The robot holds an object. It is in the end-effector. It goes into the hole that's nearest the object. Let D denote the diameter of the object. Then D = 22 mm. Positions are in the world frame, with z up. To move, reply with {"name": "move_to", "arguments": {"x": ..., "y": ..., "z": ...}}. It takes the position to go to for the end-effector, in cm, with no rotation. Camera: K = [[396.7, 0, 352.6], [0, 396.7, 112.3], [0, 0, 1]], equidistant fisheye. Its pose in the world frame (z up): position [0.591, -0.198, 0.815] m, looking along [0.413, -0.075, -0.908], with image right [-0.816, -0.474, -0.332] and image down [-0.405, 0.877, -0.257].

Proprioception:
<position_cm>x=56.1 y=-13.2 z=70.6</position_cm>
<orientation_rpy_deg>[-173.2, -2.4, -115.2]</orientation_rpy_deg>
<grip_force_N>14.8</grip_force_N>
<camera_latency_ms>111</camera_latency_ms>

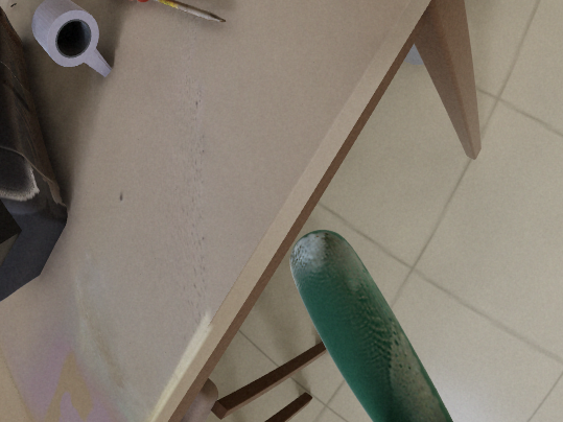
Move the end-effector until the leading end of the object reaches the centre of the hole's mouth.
{"name": "move_to", "arguments": {"x": 78.2, "y": -13.4, "z": 69.7}}
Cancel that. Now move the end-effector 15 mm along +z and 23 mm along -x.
{"name": "move_to", "arguments": {"x": 53.8, "y": -13.2, "z": 72.1}}
